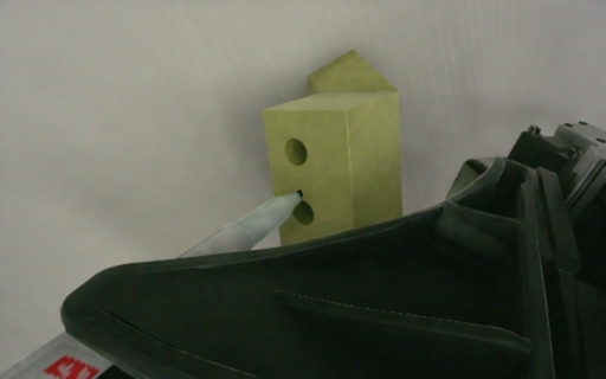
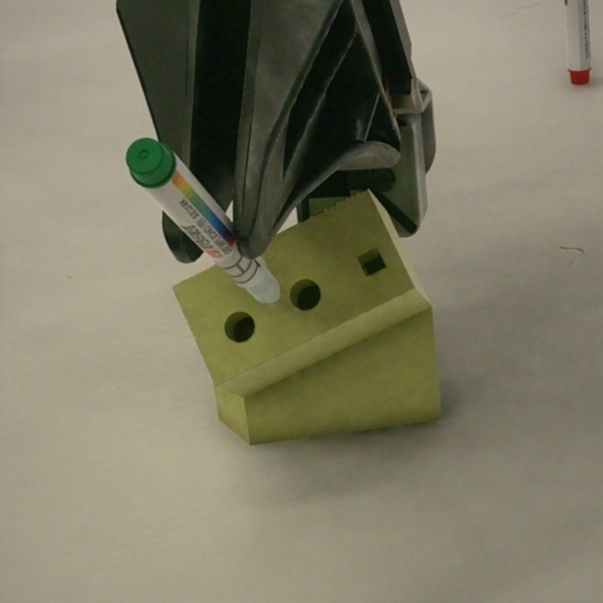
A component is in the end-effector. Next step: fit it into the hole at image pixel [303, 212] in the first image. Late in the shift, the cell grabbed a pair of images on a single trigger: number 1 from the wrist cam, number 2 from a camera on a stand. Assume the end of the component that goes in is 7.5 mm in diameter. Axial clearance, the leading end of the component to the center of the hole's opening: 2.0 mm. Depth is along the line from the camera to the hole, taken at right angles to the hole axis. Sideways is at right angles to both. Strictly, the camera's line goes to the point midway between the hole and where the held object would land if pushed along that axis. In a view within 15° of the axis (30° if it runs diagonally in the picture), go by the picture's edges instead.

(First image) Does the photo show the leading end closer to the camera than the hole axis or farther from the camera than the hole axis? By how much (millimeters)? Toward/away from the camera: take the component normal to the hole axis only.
closer, 6 mm
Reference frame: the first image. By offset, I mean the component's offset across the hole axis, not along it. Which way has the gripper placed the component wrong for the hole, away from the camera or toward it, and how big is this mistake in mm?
Toward the camera, 6 mm.
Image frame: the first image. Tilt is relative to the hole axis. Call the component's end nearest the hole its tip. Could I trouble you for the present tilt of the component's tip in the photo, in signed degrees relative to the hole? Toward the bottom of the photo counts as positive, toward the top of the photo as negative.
-4°
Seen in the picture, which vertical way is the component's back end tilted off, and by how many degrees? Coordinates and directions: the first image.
Down, 4°
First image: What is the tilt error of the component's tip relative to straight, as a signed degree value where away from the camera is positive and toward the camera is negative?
+3°
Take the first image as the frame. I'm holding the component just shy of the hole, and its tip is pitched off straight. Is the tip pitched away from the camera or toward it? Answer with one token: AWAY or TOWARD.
AWAY
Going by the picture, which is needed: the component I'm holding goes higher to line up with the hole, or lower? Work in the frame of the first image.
lower
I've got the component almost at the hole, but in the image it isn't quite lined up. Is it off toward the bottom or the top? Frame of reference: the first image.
top
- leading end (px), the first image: (301, 192)
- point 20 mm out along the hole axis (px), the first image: (264, 236)
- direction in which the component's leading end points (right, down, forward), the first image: [0.52, -0.37, 0.77]
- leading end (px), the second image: (275, 300)
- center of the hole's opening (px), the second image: (305, 294)
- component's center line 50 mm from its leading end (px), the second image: (234, 254)
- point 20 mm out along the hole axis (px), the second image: (290, 284)
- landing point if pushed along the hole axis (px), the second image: (277, 301)
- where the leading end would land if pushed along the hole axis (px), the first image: (305, 190)
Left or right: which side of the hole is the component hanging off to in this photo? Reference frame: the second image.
left
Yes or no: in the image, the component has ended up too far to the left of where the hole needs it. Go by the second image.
Yes
